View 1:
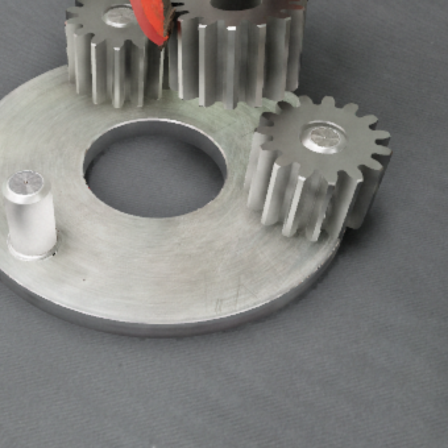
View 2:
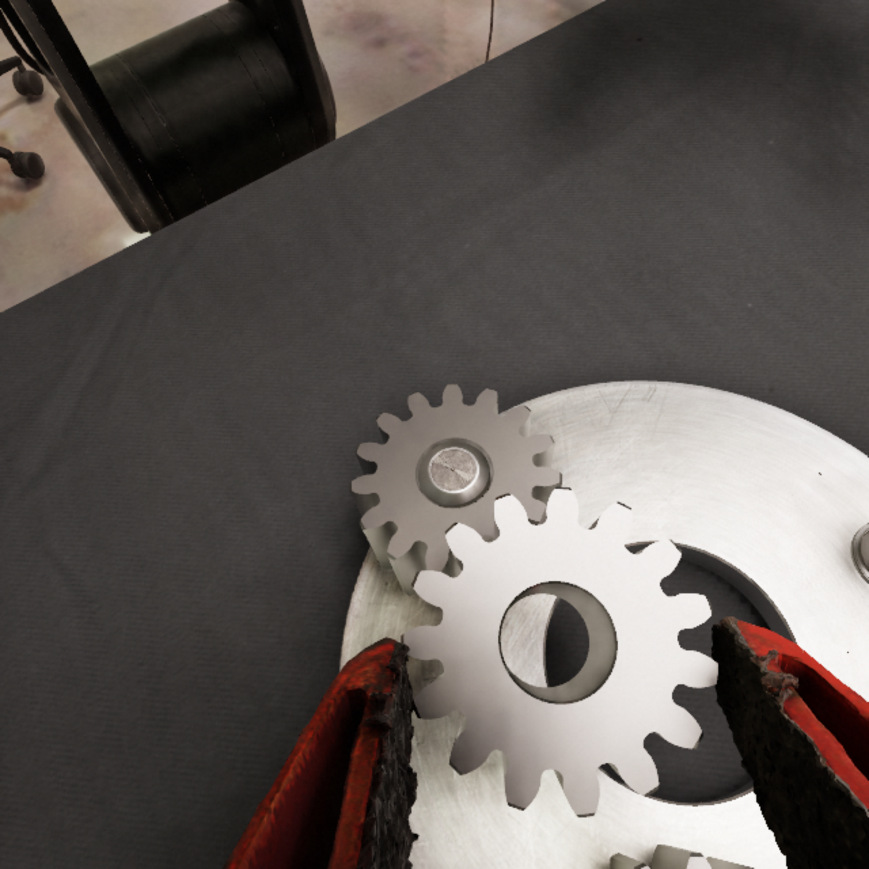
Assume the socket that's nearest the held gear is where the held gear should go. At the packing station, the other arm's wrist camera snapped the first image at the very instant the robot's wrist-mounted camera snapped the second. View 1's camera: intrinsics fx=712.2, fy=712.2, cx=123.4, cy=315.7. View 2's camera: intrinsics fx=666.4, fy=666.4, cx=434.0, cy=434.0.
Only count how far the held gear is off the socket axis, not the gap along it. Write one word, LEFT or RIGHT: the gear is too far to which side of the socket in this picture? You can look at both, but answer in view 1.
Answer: RIGHT
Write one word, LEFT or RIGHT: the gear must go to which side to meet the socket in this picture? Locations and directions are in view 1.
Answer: LEFT
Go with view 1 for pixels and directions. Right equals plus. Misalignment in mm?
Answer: 24 mm
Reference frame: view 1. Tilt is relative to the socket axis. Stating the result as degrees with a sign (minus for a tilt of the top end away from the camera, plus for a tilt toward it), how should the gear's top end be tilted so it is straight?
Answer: +11°
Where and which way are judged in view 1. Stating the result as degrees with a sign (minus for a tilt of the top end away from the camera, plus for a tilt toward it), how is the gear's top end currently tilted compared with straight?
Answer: -11°
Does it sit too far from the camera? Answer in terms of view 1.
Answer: Yes.
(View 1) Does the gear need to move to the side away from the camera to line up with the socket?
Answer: No
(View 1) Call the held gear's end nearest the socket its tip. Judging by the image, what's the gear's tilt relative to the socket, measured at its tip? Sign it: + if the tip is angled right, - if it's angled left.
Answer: 6°
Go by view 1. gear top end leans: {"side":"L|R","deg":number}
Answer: {"side":"L","deg":6}
